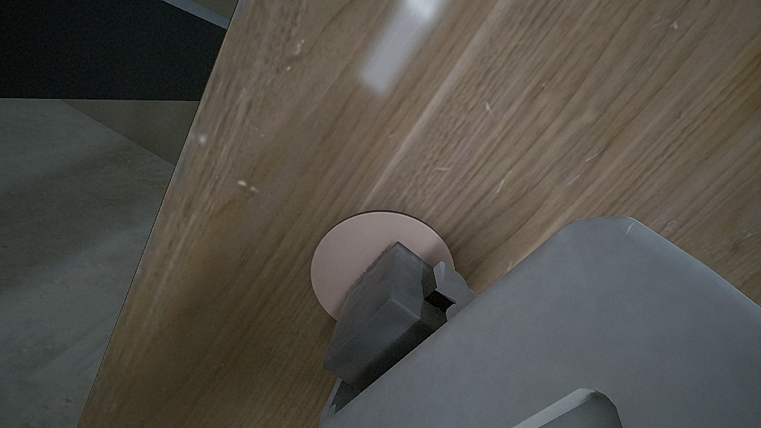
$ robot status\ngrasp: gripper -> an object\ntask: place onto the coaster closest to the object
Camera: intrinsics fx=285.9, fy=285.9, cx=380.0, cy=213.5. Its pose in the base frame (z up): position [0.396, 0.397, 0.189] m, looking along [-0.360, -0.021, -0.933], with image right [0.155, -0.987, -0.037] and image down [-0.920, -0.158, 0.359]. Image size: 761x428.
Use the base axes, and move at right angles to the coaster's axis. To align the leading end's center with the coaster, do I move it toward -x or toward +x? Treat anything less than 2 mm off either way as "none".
-x

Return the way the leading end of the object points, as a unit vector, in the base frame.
[0.01, -0.07, -1.00]

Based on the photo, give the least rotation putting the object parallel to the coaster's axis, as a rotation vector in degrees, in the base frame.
[4, 1, 0]

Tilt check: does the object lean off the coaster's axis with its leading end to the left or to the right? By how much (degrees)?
4 degrees right

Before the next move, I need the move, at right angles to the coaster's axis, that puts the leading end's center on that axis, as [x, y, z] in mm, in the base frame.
[-2.8, 14.4, 0.0]
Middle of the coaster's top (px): [382, 279]
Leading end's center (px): [404, 294]
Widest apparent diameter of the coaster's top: 146 px
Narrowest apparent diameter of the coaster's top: 123 px
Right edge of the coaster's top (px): [455, 280]
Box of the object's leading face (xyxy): [345, 239, 467, 342]
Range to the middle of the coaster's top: 19.9 cm
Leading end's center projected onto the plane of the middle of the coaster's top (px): [403, 279]
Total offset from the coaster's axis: 15 mm
